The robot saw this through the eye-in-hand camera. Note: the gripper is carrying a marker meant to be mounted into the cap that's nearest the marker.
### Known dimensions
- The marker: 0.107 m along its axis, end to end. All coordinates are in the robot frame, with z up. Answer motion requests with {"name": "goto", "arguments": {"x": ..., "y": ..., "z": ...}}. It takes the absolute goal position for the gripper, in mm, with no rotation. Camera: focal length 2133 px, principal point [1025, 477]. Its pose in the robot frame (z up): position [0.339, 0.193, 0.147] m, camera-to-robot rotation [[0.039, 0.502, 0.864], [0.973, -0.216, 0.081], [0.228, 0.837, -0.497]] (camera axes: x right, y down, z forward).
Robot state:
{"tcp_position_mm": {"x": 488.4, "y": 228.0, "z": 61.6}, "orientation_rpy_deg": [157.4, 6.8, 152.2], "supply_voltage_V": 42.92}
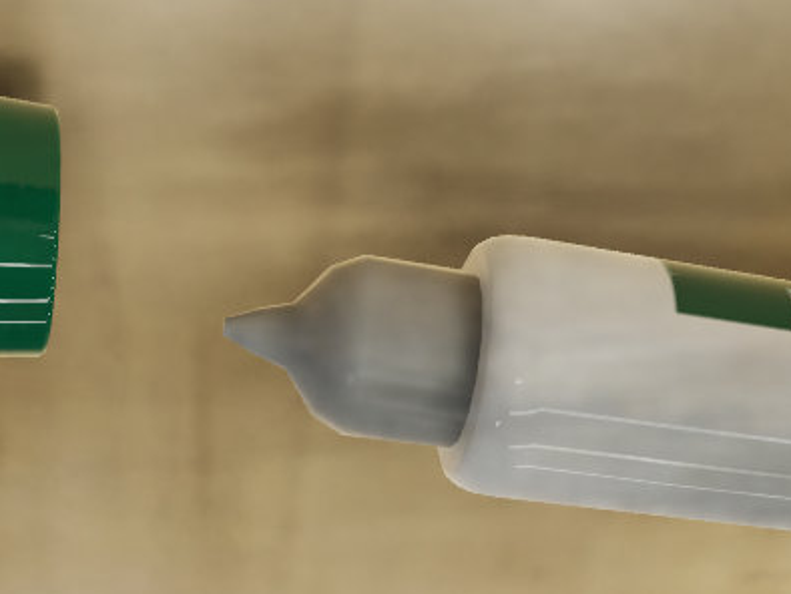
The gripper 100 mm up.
{"name": "goto", "arguments": {"x": 488.4, "y": 228.0, "z": 161.6}}
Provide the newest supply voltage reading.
42.92 V
